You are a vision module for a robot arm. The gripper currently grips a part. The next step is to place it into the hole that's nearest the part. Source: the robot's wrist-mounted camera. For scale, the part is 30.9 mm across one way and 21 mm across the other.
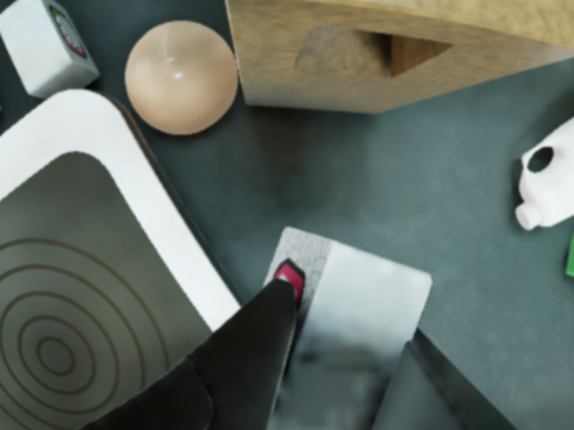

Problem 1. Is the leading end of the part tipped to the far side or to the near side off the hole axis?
Far side
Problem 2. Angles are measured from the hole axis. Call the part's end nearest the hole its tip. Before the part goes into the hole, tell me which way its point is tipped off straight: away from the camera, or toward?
Away
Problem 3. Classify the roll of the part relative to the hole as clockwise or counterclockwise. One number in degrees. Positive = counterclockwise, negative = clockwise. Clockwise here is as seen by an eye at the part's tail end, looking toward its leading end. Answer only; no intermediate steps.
-9
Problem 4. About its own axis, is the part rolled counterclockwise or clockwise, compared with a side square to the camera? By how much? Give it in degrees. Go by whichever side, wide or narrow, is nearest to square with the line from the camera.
Clockwise, 24 degrees
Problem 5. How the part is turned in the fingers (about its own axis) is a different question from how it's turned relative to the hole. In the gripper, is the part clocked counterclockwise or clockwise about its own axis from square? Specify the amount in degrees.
Clockwise, 10 degrees
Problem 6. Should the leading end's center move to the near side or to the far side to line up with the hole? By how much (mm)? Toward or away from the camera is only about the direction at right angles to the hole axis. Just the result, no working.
Near side, 5.4 mm
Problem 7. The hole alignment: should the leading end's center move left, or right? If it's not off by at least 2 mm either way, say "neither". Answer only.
neither
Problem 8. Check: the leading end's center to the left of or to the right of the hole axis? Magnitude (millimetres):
Right, 0.3 mm
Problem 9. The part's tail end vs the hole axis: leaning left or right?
Left
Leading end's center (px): (351, 248)
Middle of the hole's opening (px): (361, 57)
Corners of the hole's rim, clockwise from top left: (311, 25), (459, 44), (392, 78), (291, 69)
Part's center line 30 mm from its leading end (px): (299, 387)
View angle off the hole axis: 77 degrees
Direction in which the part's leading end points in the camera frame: [0.34, -0.93, 0.14]
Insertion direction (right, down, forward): [0.06, -1.00, -0.05]
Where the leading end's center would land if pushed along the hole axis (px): (362, 64)
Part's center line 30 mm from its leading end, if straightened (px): (339, 382)
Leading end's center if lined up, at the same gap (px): (349, 254)
